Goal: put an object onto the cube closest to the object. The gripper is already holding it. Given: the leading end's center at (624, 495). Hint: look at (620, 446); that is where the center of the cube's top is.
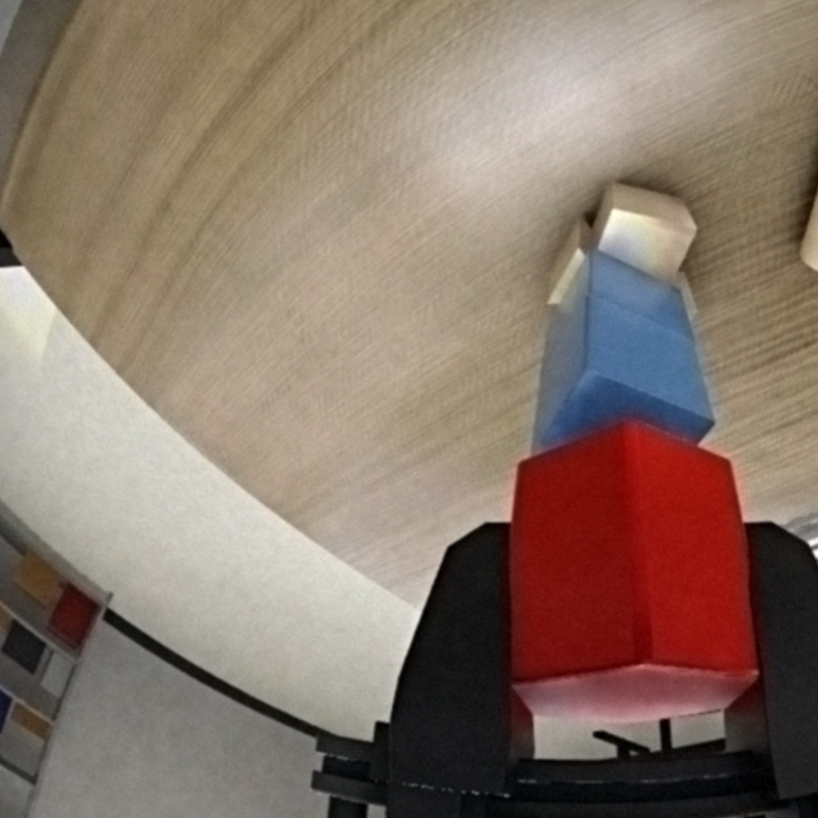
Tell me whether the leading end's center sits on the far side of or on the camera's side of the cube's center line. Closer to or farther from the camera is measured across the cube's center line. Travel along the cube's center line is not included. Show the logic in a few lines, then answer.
Leading end at (624, 495), cube at (620, 446)
Gap along the axis ≈ 11.9 mm
Pushed straight on, it lands at (622, 452)
Its miss has a component of 6.3 px away from the camera
Scale that way ≈ 3.41 px/mm
Offset = 6.3 / 3.41 = 1.8 mm
=> Far side
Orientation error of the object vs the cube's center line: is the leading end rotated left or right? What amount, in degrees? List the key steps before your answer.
Leading end at (624, 495)
30 mm back along its center line: (630, 642)
If it were straight, that would be at (631, 633)
The difference has a component of 1.3 px left
At about 6.12 px/mm, that's 1.3 / 6.12 = 0.2 mm
Its tail end leans asin(0.2 / 30) = 0° that way
=> 0 degrees
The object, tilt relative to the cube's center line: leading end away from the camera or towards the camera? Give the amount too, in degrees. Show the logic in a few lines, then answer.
If it were straight, the object would be seen about 49° from end-on
It's seen about 56° from end-on
Its tail end leans 56 - 49 = 7° away from the camera, so its leading end points towards the camera
=> Towards, 7 degrees
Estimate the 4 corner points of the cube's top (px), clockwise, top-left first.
(585, 367), (719, 423), (647, 507), (526, 467)
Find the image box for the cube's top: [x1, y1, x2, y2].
[526, 367, 719, 507]
